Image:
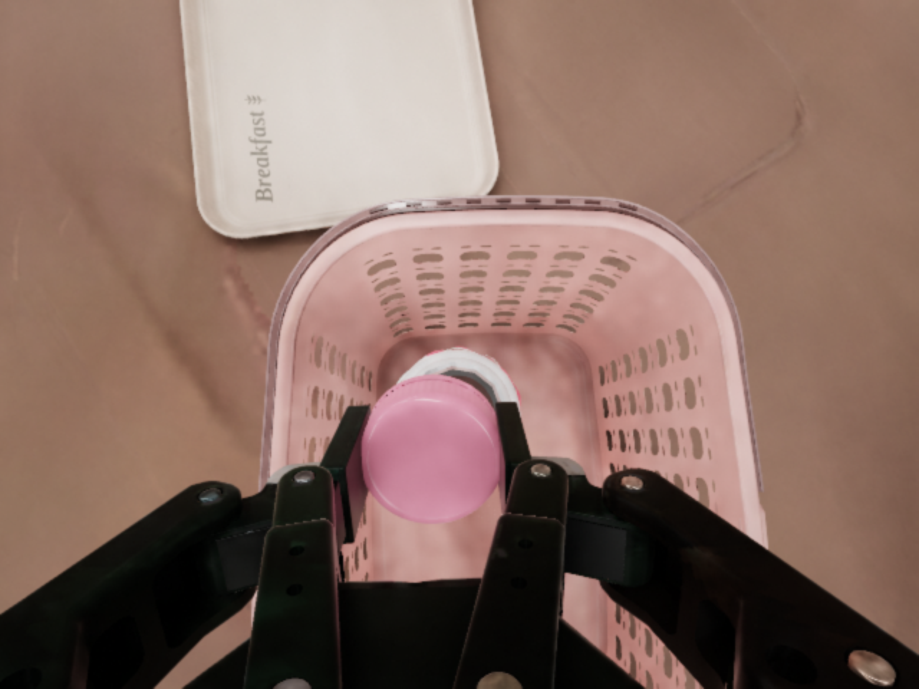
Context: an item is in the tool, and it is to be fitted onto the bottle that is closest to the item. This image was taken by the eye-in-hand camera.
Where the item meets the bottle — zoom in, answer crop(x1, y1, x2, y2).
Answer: crop(330, 310, 570, 550)
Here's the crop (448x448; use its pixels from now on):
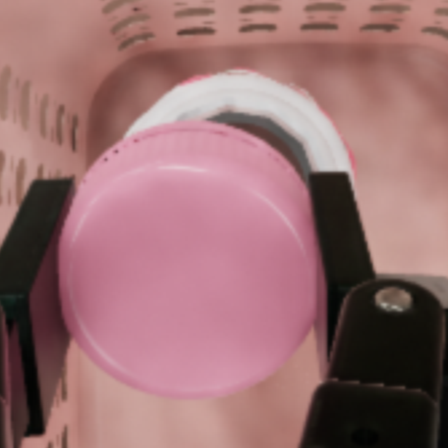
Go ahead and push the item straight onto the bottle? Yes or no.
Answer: No. Tilt the item's rear end 23.4 degrees up in the image, pivoting on its lower end. Move the item 7 mm right and 8 mm up in the image. Then push it straight on.
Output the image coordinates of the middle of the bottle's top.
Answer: [235, 191]
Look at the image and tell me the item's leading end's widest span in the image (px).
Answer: 250 px
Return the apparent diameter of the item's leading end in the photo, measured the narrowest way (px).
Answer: 227 px
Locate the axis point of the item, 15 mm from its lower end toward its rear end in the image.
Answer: [188, 284]
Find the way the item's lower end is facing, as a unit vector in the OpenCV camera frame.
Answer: [0.00, -0.27, 0.96]
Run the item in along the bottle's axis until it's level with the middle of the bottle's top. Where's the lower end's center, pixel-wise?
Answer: [197, 235]
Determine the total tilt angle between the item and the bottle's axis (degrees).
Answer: 23.4 degrees
